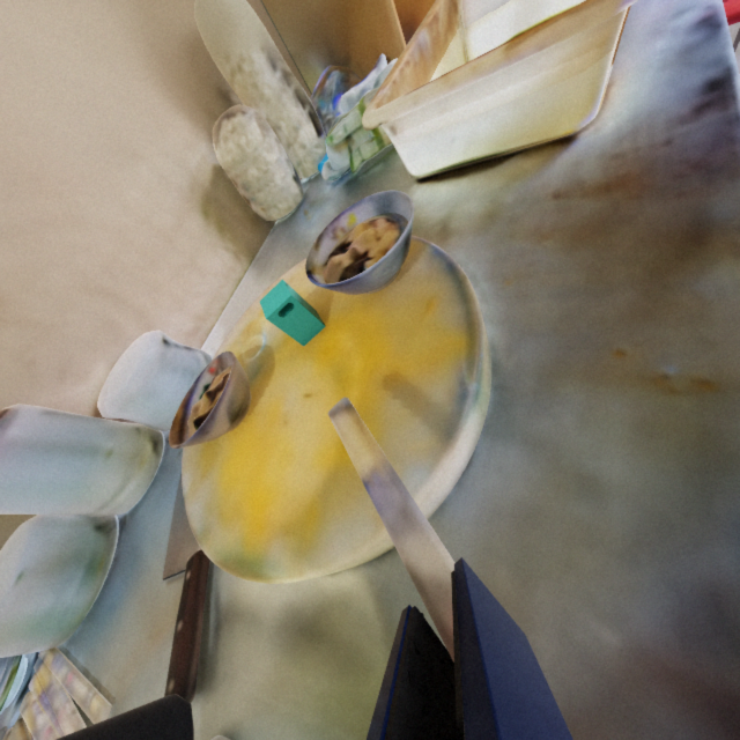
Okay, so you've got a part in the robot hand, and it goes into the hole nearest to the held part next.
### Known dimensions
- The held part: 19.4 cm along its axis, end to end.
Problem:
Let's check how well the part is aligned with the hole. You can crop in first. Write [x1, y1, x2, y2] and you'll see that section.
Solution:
[110, 180, 440, 510]
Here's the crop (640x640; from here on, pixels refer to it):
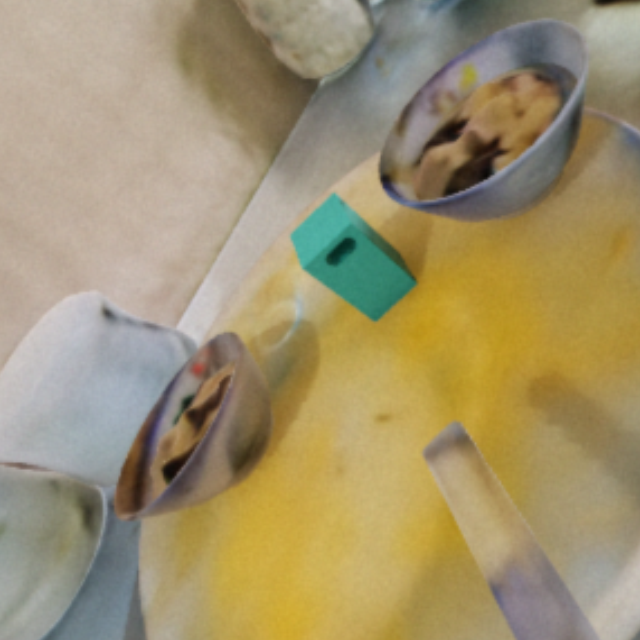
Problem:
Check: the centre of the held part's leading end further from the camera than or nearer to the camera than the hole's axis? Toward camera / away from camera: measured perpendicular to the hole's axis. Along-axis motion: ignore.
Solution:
nearer
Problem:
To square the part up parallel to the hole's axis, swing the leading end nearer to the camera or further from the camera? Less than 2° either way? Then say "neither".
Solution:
nearer
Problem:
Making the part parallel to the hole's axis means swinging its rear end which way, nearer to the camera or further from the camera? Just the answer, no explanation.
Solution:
further
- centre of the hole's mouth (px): (341, 252)
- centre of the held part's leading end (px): (442, 440)
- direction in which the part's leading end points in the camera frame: [-0.44, -0.50, 0.75]
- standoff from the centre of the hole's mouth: 156.6 mm
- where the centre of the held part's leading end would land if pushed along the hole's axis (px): (339, 234)
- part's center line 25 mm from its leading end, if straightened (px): (470, 496)
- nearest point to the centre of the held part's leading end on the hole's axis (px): (441, 459)
